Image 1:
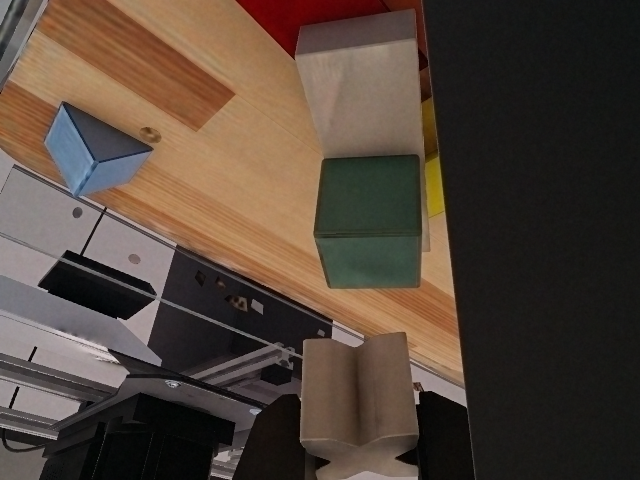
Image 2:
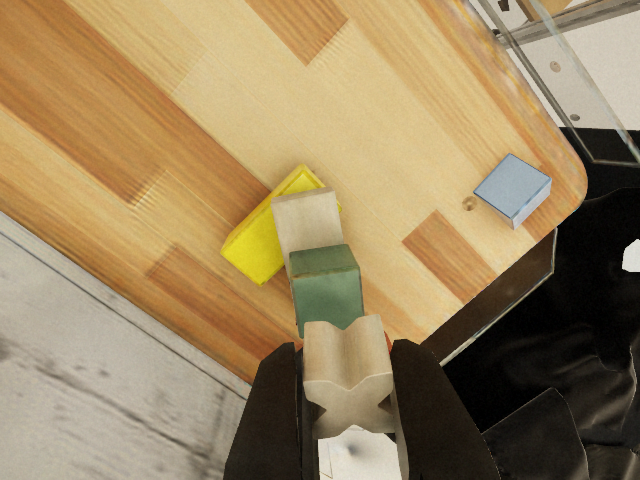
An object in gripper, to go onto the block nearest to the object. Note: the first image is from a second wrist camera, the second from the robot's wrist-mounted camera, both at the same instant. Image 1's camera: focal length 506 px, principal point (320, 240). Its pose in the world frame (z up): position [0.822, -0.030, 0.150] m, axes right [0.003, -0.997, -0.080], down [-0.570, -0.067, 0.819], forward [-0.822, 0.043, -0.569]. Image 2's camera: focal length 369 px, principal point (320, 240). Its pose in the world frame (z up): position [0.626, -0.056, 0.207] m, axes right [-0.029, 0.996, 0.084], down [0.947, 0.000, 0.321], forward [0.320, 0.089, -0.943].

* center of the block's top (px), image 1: (370, 264)
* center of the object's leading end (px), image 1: (358, 361)
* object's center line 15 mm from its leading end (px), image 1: (361, 418)
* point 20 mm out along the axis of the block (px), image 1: (368, 329)
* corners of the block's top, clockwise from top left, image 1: (311, 235), (422, 232), (421, 290), (327, 290)
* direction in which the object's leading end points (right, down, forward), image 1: [0.01, -0.72, 0.69]
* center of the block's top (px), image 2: (329, 304)
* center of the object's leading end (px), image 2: (345, 345)
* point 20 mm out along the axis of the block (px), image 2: (335, 331)
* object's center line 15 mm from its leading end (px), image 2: (348, 381)
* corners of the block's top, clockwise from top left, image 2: (288, 276), (360, 266), (366, 330), (299, 340)
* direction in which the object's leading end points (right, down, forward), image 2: [-0.01, -0.46, 0.89]
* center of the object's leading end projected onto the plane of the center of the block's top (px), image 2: (334, 304)
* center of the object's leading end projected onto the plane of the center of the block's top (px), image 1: (362, 264)

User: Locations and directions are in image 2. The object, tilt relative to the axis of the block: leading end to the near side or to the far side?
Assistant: near side

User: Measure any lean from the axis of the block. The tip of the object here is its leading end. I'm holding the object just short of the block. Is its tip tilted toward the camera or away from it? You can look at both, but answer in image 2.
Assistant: Toward the camera.

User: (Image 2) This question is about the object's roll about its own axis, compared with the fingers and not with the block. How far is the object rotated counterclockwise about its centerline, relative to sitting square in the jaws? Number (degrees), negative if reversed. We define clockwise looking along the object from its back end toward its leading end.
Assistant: 0

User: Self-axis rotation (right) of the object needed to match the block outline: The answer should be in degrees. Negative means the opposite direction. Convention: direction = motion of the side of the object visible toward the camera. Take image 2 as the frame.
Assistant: 0

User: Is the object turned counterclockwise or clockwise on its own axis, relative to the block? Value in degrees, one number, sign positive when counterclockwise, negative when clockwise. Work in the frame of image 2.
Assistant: 0

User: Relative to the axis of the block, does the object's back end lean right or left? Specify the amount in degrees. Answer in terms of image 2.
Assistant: 6 deg left

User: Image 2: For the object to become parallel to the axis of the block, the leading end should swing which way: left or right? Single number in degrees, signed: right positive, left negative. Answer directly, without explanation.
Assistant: -6

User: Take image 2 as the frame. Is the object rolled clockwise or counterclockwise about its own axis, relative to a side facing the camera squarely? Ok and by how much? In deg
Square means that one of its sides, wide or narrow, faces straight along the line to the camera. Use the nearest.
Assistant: 1 deg counterclockwise

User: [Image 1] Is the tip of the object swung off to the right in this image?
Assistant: No.
